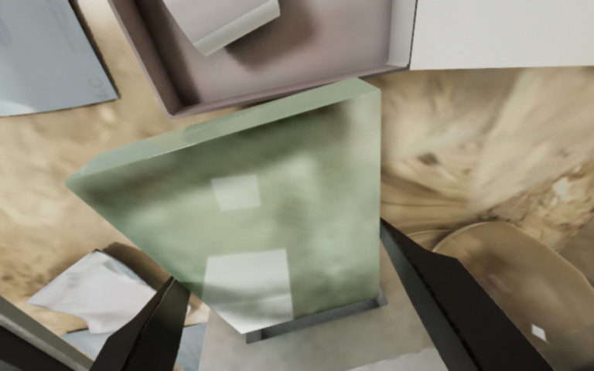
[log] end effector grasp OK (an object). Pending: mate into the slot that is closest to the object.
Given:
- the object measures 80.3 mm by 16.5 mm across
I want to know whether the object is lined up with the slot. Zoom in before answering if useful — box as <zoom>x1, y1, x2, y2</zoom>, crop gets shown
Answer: <zoom>130, 31, 470, 371</zoom>
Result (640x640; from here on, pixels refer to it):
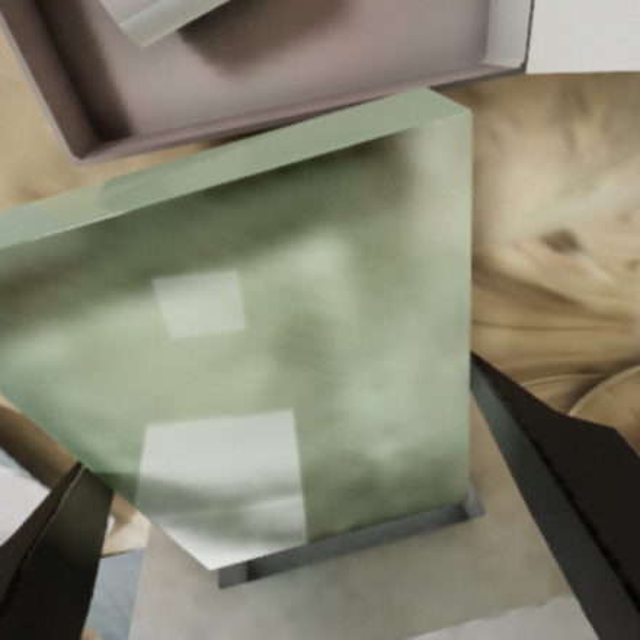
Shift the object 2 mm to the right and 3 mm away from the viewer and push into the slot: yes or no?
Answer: No. That move goes the wrong way. Swing the object's back end 4° away from the viewer, pivoting on its leading end. Shift the object 2 mm to the right and 3 mm toward the viewer. Then slide it straight in.
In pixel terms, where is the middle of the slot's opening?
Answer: [346, 521]
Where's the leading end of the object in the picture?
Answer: [333, 508]
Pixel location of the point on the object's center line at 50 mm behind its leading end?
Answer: [290, 418]
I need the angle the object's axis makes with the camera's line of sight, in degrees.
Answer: 25°
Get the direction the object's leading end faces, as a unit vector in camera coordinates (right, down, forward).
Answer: [0.23, 0.76, 0.61]
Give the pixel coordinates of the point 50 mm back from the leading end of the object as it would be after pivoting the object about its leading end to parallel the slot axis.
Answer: [291, 406]
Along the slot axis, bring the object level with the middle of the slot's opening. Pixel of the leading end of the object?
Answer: [335, 514]
